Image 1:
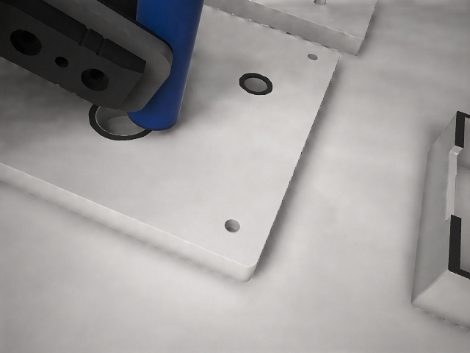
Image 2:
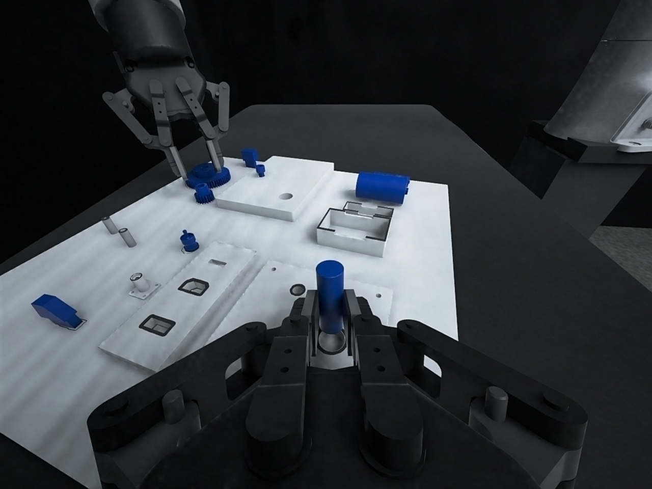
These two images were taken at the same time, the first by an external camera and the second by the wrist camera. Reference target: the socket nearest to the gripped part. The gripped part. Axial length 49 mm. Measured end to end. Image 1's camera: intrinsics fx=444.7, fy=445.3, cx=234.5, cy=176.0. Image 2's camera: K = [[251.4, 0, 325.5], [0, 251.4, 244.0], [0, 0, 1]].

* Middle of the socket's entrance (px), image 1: [124, 115]
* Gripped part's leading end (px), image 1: [152, 113]
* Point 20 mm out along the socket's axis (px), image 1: [122, 62]
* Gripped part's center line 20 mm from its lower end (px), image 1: [161, 60]
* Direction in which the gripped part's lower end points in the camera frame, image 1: [-0.25, 0.63, 0.73]
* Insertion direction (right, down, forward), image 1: [-0.16, 0.64, 0.76]
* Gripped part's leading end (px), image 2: [331, 324]
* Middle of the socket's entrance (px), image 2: [331, 339]
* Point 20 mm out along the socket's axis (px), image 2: [331, 321]
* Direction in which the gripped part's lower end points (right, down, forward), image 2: [0.03, 0.83, 0.55]
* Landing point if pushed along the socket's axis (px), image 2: [331, 326]
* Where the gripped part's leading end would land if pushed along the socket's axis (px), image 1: [152, 119]
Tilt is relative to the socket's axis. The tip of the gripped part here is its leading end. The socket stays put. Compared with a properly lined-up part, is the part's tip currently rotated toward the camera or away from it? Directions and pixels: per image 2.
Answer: The tip is rotated 6° toward the camera.
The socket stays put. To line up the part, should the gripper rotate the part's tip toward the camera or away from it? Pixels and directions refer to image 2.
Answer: Rotate the tip 6° away from the camera.
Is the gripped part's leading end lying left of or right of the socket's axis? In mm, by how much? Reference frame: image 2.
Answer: 0 mm
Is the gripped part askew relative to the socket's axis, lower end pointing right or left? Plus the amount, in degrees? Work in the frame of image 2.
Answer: Right, 1 degree
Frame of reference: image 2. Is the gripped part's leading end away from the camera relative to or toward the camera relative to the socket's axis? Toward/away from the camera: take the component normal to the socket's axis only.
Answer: Away
